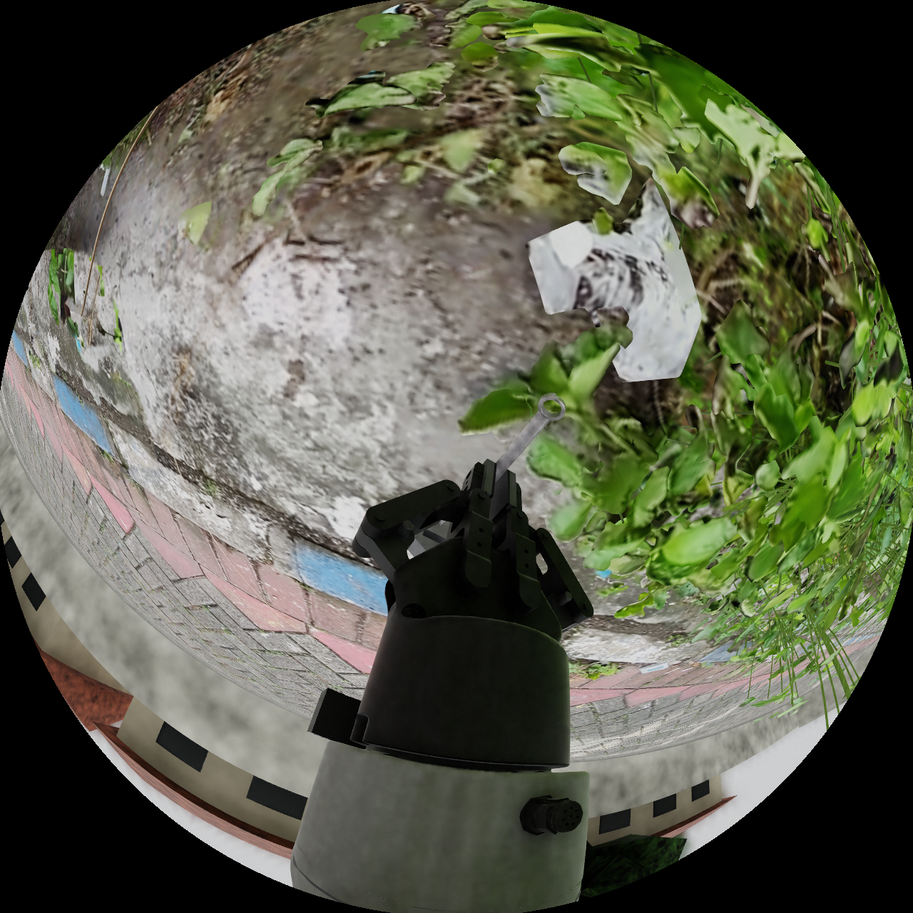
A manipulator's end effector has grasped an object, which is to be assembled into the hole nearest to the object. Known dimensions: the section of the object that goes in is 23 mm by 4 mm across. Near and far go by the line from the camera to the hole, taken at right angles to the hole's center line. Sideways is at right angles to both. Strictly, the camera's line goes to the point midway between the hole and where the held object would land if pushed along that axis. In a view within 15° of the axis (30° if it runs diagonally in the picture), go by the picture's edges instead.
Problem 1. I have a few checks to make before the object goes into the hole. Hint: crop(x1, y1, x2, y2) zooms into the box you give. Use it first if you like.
crop(370, 490, 470, 590)
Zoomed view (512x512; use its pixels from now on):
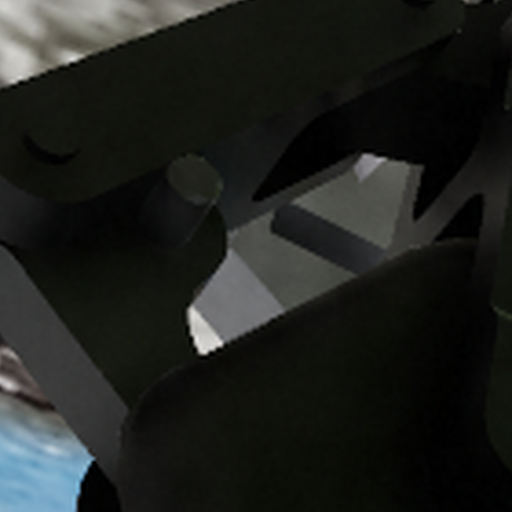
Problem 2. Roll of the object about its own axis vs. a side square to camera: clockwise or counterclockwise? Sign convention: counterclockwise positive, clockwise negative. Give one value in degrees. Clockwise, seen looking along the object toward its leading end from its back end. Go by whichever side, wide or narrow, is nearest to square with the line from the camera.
10
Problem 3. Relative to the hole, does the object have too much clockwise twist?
Yes.
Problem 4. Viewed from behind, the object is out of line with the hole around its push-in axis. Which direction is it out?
Clockwise
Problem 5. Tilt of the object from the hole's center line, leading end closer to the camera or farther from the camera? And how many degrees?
farther, 5°
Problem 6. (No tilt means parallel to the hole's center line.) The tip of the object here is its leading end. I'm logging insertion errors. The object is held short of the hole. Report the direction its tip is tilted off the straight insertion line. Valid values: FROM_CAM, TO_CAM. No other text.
FROM_CAM
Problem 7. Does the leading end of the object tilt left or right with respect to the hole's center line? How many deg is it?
0°
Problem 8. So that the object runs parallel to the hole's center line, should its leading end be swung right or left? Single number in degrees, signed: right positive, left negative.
0
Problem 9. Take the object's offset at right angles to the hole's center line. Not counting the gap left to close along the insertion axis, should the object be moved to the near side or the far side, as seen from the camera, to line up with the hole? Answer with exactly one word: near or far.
near
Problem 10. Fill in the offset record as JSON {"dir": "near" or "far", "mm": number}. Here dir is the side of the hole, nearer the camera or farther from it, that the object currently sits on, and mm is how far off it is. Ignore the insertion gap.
{"dir": "far", "mm": 2}
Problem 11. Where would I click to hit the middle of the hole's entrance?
(343, 248)
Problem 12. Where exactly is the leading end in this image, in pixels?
(392, 194)
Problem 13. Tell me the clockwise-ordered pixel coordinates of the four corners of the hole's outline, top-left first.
(279, 196), (416, 264), (408, 299), (268, 230)
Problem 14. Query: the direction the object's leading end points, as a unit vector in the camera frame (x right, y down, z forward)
[-0.45, 0.64, 0.63]
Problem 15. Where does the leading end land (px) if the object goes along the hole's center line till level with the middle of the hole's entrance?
(350, 241)
